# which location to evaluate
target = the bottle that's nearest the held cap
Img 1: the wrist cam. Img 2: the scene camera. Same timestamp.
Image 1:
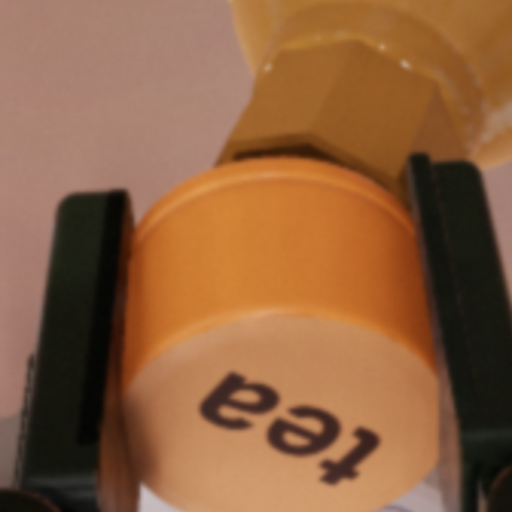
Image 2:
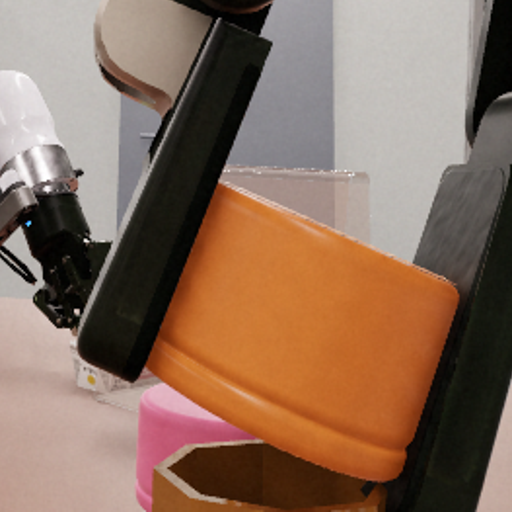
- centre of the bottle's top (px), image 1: (310, 225)
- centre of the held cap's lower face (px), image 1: (274, 266)
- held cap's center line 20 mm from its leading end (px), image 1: (283, 425)
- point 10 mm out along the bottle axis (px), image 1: (279, 292)
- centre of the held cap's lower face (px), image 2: (258, 409)
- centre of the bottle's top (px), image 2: (273, 472)
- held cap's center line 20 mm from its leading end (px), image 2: (325, 234)
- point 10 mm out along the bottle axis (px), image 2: (274, 374)
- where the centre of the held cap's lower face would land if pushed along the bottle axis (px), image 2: (258, 473)
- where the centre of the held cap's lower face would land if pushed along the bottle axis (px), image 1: (294, 225)
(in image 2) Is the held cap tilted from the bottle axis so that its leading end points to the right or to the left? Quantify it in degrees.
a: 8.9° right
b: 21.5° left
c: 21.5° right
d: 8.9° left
b
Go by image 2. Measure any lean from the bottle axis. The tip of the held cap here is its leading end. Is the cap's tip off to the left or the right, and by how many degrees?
The left, 21.5°
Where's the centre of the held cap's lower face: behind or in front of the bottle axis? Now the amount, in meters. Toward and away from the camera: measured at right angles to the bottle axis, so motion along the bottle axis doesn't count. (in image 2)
in front, 0.0006 m
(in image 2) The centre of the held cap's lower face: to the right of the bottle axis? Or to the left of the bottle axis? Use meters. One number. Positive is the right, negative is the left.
-0.0017
